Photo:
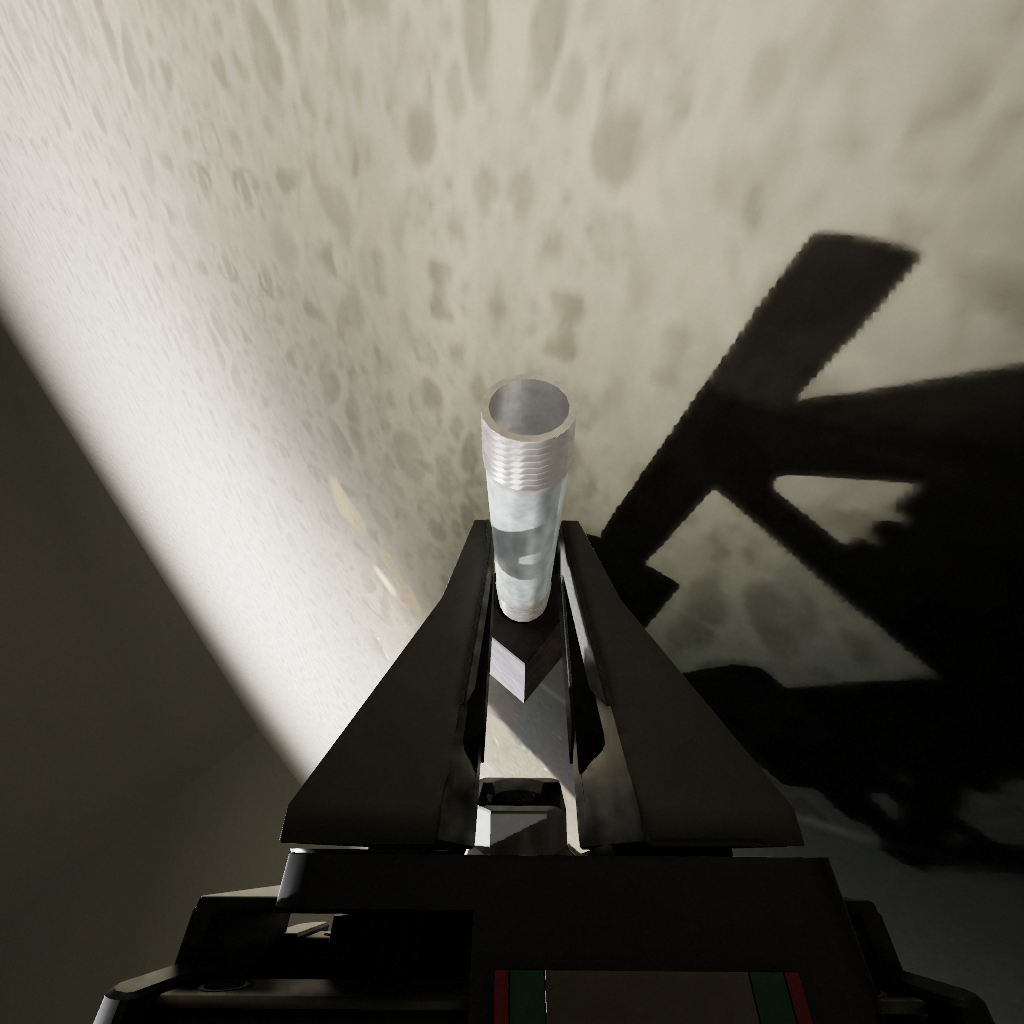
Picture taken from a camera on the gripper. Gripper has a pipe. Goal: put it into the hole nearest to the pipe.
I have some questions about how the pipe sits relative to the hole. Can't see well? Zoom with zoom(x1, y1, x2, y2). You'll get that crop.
zoom(390, 440, 660, 710)
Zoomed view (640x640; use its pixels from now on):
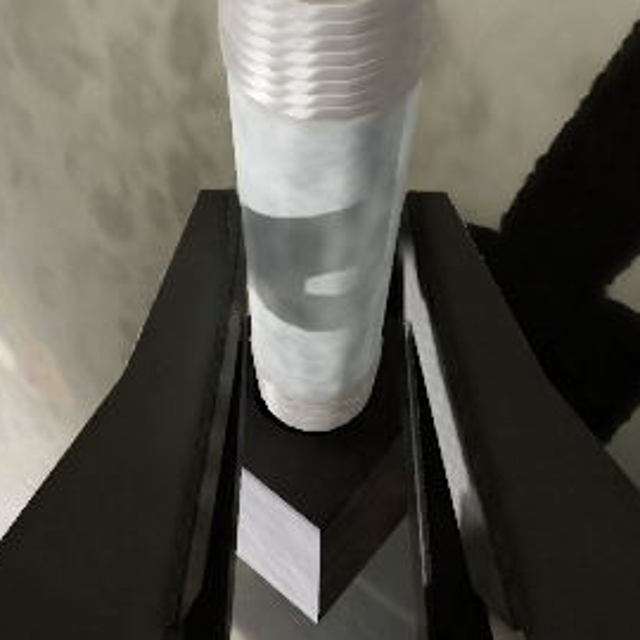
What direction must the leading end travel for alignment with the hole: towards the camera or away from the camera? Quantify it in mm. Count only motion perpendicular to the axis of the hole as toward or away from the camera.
away, 2 mm
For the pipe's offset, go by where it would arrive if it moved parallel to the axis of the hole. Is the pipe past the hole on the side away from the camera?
No
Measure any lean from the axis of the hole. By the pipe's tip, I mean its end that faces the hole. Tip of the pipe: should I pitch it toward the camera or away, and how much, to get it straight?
Toward, 6.3°
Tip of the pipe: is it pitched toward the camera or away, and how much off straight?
Away, 6.3°
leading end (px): (315, 375)
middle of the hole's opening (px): (312, 374)
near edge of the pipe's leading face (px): (314, 431)
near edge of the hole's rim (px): (311, 436)
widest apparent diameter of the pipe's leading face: 115 px
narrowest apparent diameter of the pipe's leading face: 108 px
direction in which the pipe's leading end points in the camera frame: [0.01, 0.55, 0.84]
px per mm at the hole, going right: 6.0
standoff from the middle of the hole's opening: 3 mm
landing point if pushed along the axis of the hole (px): (315, 383)
